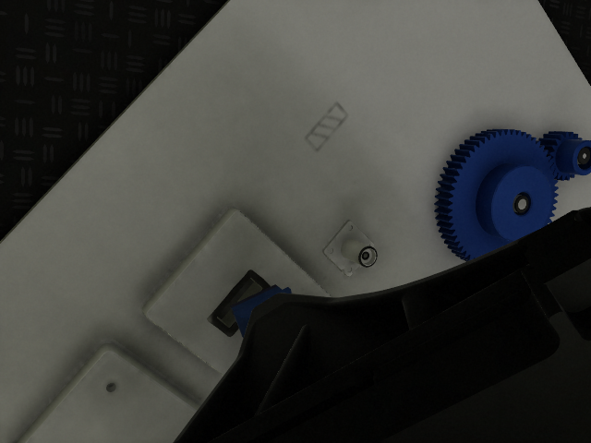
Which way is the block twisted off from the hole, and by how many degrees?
Clockwise, 27°
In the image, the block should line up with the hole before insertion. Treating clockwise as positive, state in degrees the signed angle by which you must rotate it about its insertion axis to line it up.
-27°
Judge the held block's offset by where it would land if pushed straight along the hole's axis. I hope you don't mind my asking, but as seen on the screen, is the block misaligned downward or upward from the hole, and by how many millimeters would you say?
Upward, 2.7 mm
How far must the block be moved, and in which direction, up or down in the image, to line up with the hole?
2.7 mm down
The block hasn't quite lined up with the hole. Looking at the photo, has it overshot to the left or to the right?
It has overshot to the right.
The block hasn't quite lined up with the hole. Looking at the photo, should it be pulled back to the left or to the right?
It should be pulled back to the left.
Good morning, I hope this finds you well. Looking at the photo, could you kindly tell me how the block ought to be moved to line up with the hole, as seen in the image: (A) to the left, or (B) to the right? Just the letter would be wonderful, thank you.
A
